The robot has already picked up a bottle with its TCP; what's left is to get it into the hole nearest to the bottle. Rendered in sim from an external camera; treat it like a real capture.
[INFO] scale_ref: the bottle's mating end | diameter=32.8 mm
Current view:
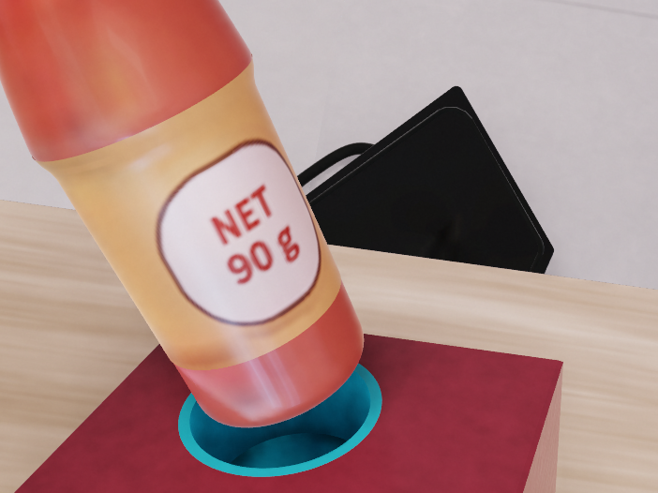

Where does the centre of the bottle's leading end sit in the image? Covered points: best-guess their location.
[287, 377]
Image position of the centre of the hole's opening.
[280, 406]
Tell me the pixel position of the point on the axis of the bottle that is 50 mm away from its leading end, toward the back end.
[154, 123]
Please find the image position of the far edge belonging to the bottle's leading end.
[281, 337]
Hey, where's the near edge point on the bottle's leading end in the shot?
[295, 424]
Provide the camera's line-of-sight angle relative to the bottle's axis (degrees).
59°
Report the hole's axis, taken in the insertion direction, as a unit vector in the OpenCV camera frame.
[0.08, 0.81, 0.58]
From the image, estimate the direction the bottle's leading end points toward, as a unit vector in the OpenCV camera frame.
[0.35, 0.77, 0.53]
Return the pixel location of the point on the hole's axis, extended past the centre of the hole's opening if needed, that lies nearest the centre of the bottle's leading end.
[276, 383]
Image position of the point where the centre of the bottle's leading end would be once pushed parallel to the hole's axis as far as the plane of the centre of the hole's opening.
[291, 399]
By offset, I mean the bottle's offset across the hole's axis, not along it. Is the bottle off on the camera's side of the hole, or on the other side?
the other side
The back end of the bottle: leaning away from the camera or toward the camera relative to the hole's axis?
Away
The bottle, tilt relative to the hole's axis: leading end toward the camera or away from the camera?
Toward
